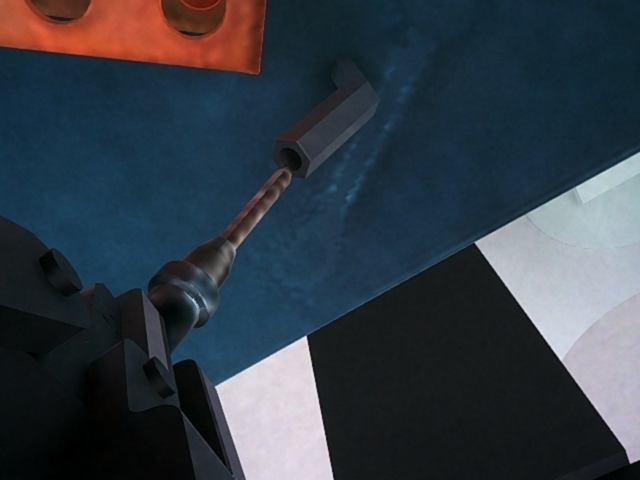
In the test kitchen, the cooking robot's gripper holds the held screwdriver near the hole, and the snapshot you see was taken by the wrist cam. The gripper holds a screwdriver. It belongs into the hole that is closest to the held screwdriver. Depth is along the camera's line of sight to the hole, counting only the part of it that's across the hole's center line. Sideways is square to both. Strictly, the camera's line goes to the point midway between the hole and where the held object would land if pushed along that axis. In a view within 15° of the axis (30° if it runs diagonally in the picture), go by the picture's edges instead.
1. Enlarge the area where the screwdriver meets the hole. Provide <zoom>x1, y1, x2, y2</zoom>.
<zoom>180, 110, 340, 270</zoom>
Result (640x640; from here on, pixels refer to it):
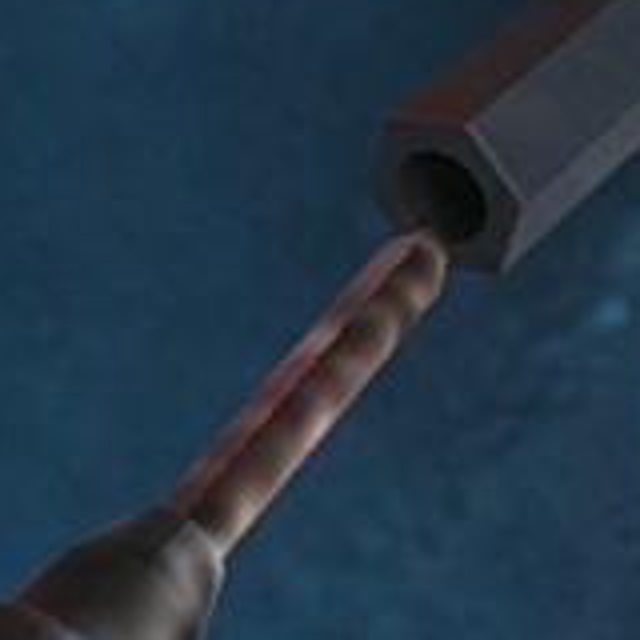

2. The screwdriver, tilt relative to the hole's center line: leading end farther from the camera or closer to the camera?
farther

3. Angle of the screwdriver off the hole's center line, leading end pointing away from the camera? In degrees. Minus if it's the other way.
7

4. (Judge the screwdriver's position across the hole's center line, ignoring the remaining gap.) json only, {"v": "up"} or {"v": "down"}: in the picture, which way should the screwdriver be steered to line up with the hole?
{"v": "up"}

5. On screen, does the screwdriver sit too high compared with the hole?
No
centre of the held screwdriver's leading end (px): x=434, y=240
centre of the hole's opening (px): x=442, y=197
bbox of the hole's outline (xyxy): [398, 149, 487, 243]
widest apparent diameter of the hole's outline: 105 px
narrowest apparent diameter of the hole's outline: 72 px
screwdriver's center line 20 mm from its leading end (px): x=290, y=412
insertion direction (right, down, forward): [0.52, -0.55, 0.66]
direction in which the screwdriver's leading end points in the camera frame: [0.39, -0.57, 0.73]
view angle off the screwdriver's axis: 40 degrees
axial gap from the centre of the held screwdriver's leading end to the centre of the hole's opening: 0.004 m
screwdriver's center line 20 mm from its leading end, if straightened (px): x=248, y=405
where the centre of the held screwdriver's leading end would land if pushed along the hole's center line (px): x=465, y=213
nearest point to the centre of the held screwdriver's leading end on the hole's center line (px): x=412, y=223
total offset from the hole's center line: 0.002 m
